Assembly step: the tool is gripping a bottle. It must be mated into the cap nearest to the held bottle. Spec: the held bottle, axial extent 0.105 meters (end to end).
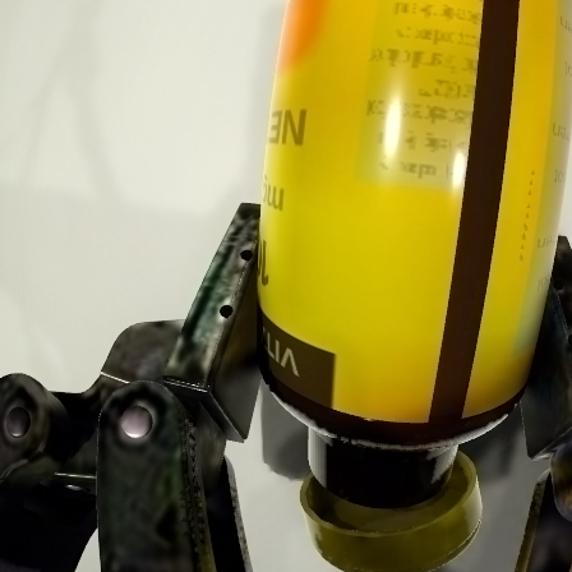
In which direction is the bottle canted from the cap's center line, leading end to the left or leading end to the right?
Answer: Left

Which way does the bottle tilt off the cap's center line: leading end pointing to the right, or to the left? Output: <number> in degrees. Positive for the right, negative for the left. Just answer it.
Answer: -13

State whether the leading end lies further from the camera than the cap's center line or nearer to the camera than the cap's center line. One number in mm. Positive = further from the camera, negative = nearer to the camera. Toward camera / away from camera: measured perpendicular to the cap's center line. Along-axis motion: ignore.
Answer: -2.0

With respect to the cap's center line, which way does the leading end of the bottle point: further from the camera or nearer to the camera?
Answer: Further

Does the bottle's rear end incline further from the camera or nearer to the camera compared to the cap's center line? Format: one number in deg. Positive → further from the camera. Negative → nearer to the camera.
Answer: -13
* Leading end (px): (380, 457)
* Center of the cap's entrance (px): (386, 481)
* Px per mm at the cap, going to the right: 4.5
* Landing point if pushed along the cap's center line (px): (386, 485)
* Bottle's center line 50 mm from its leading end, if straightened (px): (342, 227)
